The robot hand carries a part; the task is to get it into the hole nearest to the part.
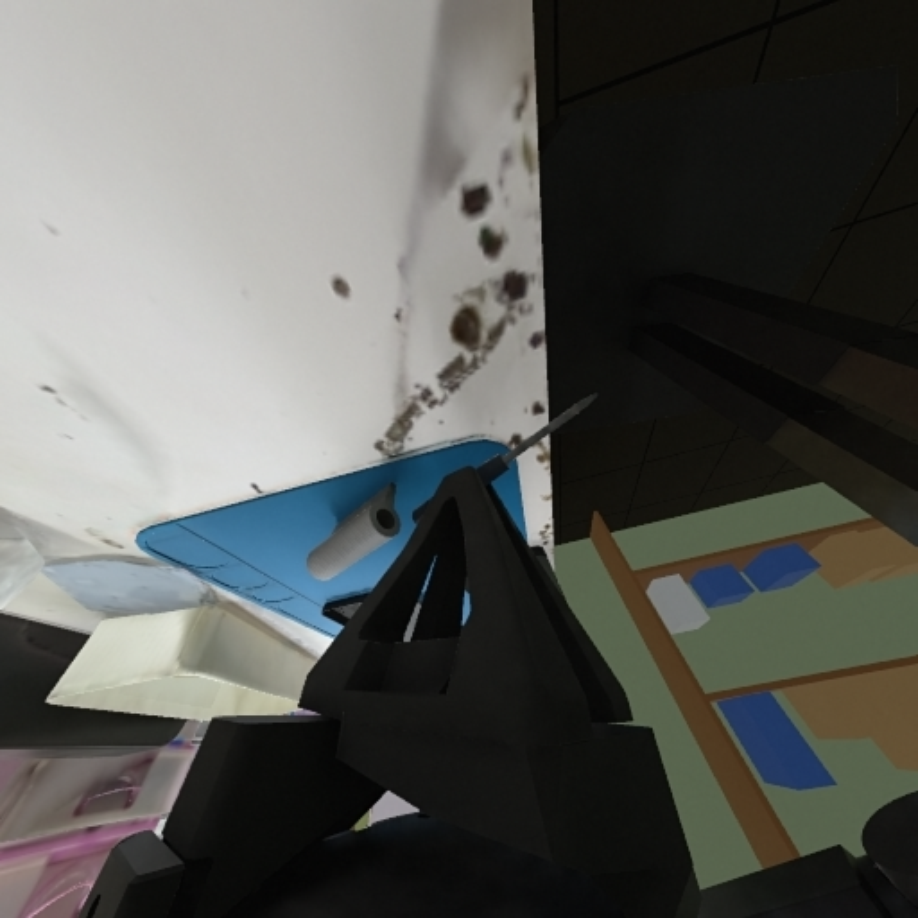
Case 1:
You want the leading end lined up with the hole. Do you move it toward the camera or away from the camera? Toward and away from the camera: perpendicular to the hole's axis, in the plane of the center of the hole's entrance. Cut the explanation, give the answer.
Toward

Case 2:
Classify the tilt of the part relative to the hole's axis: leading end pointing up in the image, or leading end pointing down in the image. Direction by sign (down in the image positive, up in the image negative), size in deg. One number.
0

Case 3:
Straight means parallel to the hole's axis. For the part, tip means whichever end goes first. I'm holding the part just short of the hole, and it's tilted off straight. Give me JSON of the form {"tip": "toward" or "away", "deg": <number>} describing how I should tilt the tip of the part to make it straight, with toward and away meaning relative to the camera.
{"tip": "away", "deg": 5}

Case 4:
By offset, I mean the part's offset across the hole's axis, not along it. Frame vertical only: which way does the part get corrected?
Toward the top

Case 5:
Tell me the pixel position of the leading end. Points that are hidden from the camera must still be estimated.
[417, 519]

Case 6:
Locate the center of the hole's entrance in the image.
[385, 518]

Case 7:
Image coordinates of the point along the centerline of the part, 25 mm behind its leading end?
[461, 489]

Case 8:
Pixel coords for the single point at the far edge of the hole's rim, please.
[392, 514]

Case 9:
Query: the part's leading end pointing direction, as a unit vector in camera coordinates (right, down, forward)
[-0.77, 0.55, 0.31]

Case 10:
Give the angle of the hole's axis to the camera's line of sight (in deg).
49

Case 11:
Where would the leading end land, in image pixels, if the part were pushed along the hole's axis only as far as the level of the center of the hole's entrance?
[404, 527]
